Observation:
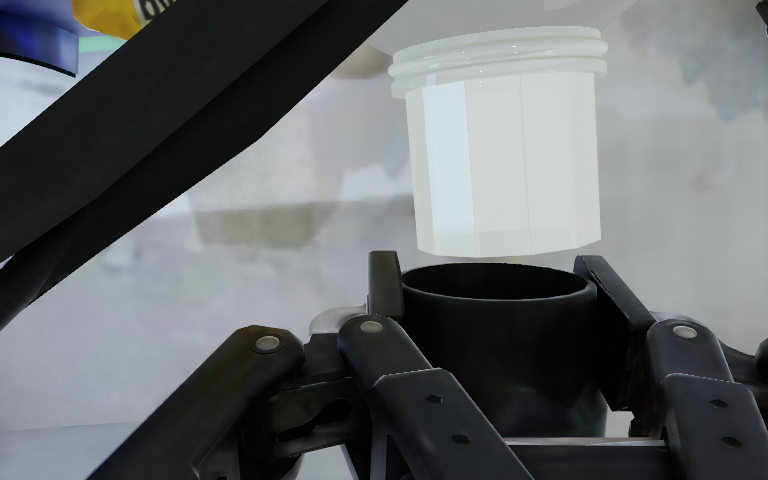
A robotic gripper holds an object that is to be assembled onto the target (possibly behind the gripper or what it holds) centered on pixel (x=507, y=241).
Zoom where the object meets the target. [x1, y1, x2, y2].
[360, 100, 740, 480]
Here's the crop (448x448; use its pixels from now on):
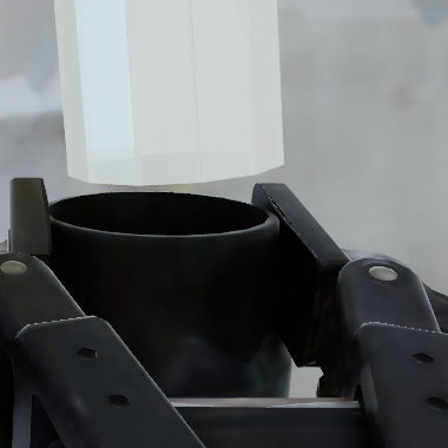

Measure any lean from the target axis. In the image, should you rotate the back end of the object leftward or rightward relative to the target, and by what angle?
Rightward, 5°

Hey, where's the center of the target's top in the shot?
(173, 166)

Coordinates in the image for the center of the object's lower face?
(155, 210)

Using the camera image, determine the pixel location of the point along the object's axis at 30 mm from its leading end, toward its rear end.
(152, 354)

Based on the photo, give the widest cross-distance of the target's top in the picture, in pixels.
212 px

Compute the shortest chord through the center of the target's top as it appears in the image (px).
33 px

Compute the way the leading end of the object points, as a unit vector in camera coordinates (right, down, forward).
[-0.01, -0.99, -0.14]

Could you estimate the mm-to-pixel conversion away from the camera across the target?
0.8

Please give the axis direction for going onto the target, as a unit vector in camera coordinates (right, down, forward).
[-0.09, -0.99, -0.14]

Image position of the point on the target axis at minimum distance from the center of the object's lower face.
(176, 208)

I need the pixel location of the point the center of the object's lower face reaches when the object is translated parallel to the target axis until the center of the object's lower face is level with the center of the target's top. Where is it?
(152, 168)
